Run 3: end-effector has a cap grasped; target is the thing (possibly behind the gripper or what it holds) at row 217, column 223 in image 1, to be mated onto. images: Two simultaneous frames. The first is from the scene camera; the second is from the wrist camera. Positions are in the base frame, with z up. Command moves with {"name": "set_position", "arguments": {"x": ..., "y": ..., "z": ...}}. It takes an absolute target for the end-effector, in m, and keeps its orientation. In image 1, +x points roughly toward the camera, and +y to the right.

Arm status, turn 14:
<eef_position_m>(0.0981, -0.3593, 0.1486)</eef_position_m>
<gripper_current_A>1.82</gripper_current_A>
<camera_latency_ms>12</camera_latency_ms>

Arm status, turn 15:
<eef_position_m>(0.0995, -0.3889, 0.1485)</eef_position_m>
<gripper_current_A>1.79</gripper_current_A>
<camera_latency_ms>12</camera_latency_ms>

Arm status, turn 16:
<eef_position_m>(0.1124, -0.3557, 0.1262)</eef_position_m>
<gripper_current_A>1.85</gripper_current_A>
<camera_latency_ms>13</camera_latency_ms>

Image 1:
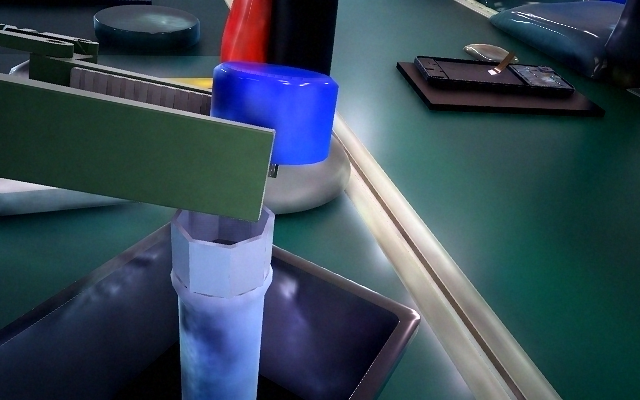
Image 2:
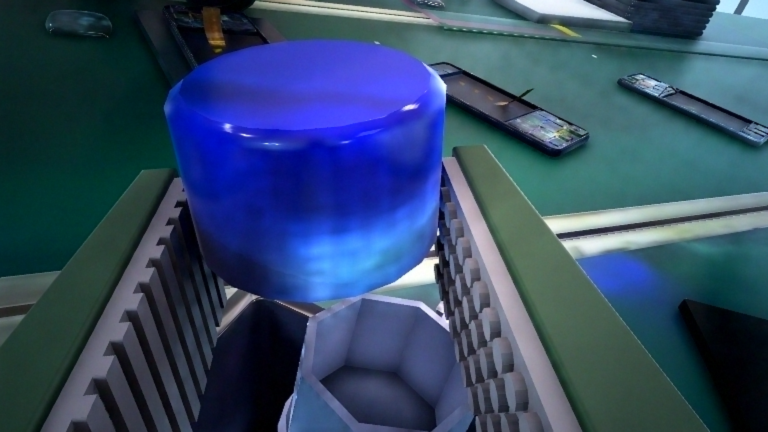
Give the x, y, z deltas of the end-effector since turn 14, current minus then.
(0.0143, 0.0036, -0.0224)
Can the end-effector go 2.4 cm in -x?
{"name": "set_position", "arguments": {"x": 0.0884, "y": -0.3557, "z": 0.1262}}
